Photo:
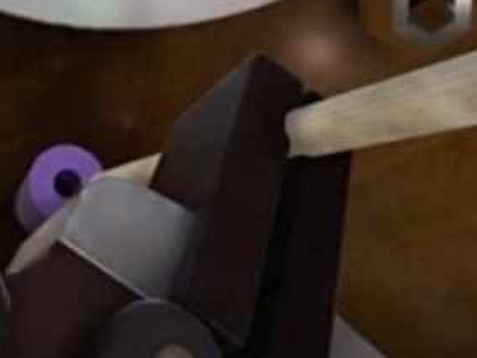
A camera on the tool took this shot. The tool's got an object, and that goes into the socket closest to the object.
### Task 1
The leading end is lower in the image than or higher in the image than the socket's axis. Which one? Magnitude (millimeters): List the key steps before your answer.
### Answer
Leading end at [77, 191], socket at [67, 183]
Gap along the axis ≈ 1.8 mm
Pushed straight in, it lands at [76, 192]
Its miss has a component of 9.4 px down in the image
Scale that way ≈ 3.86 px/mm
Offset = 9.4 / 3.86 = 2.4 mm
=> 2.4 mm lower
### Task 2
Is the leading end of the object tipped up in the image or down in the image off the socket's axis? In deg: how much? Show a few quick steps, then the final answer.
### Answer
Leading end at [77, 191]
50 mm back along its center line: [145, 174]
If it were straight, that would be at [121, 150]
The difference has a component of 22.5 px down in the image
At about 5.24 px/mm, that's 22.5 / 5.24 = 4.3 mm
Its back end leans asin(4.3 / 50) = 5° that way, so its leading end points up in the image
=> 5° up
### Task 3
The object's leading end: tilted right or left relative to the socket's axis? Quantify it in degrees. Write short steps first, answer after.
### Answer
Leading end at [77, 191]
50 mm back along its center line: [145, 174]
If it were straight, that would be at [121, 150]
The difference has a component of 24.7 px right
At about 5.12 px/mm, that's 24.7 / 5.12 = 4.8 mm
Its back end leans asin(4.8 / 50) = 6° that way, so its leading end points left
=> 6° left
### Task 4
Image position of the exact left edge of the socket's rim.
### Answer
[53, 182]
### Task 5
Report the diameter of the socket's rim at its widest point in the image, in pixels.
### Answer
28
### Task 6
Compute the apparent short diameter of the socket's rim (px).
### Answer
27
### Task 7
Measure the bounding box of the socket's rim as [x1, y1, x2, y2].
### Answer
[53, 169, 80, 197]
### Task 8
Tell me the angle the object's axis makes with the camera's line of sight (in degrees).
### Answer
15
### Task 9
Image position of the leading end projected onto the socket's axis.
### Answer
[68, 182]
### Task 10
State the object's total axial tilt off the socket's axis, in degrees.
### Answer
7
